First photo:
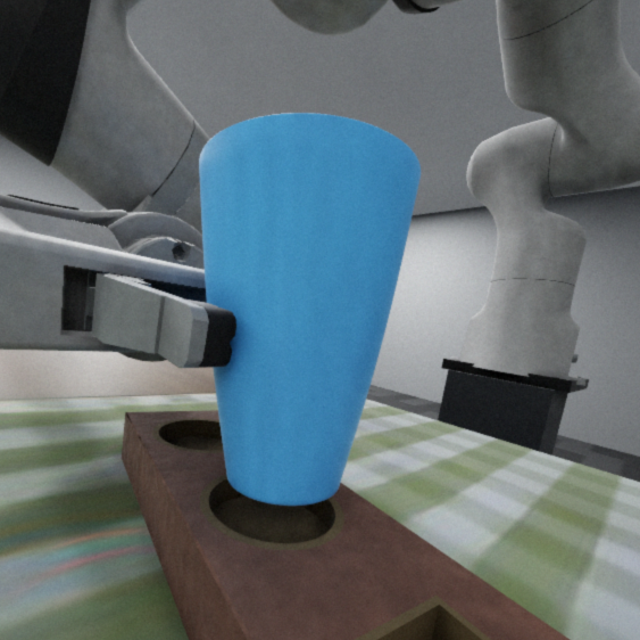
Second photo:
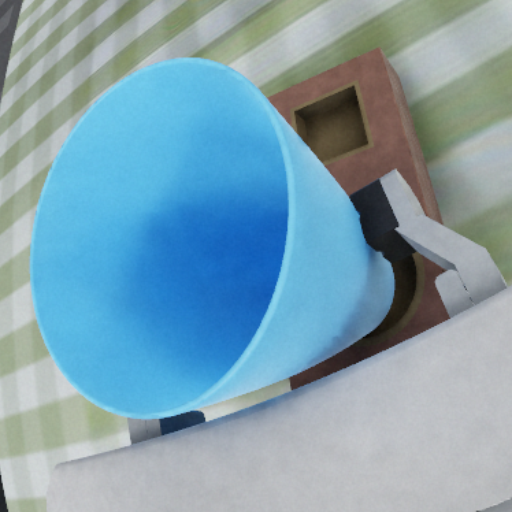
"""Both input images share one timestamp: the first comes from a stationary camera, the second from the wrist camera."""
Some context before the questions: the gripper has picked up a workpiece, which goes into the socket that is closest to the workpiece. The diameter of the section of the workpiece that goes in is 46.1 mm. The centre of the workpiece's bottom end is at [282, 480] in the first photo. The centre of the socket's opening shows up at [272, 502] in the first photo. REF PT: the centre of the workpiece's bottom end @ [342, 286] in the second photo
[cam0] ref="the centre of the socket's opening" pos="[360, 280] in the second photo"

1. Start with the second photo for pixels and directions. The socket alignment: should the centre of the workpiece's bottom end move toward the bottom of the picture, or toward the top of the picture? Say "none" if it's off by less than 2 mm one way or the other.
up

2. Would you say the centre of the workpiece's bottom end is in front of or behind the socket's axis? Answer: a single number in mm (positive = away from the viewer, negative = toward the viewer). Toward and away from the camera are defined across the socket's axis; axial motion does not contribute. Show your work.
The second photo: leading end at [342, 286], socket at [360, 280]
The first photo: leading end at [282, 480], socket at [272, 502]
Let g be the gap along the axis, d the offset away from the second photo's camera, and s the offset downward in the second photo
s ≈ 4.8 mm
In the second photo it looks 5.2 mm out along the axis: 0.43 g + 0.9 d - 0.03 s = 5.2
In the first photo it looks 8.2 mm out along the axis: 0.88 g + 0.48 s = 8.2
Solving: g = 6.7 mm, d = 2.7 mm
Answer: 2.7

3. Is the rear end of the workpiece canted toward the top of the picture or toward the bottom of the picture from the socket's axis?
down

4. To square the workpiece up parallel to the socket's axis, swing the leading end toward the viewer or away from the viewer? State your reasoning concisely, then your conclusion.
If it were straight, the workpiece would be seen about 27° from end-on
It's seen about 23° from end-on
Its rear end leans 27 - 23 = 4° toward the viewer, so its leading end points away from the viewer
Answer: toward
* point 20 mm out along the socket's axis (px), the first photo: [280, 451]
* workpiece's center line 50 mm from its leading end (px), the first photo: [293, 350]
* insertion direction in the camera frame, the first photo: [-0.14, 0.98, 0.13]
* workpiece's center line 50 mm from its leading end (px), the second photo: [278, 270]
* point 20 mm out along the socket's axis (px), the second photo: [338, 271]
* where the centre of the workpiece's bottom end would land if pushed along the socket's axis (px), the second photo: [350, 289]
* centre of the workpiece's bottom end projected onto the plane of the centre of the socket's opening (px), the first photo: [280, 497]
